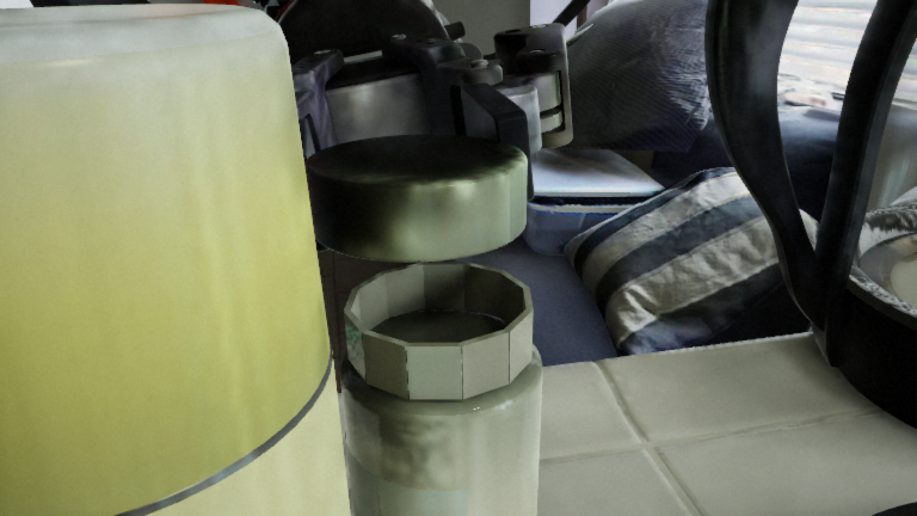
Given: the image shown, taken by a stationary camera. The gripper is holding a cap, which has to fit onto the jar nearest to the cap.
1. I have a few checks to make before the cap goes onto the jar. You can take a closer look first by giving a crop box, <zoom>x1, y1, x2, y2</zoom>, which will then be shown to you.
<zoom>290, 140, 660, 510</zoom>
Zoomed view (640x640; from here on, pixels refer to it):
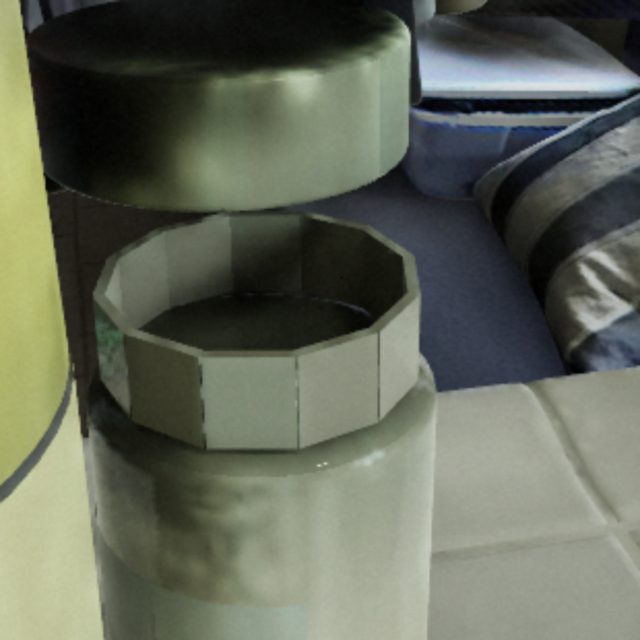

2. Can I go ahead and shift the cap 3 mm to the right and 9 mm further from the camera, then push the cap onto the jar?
No. That move goes the wrong way. Shift the cap 3 mm to the right and 9 mm nearer to the camera. Then guide it straight on.
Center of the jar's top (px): (256, 275)
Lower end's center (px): (223, 145)
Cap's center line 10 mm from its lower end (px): (219, 64)
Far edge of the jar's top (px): (251, 209)
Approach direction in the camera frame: [0.02, 0.92, 0.40]
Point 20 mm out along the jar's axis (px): (250, 114)
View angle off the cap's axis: 70.9°
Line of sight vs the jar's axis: 63.2°
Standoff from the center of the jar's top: 13 mm
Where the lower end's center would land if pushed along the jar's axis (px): (227, 245)
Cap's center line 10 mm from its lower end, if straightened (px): (219, 64)
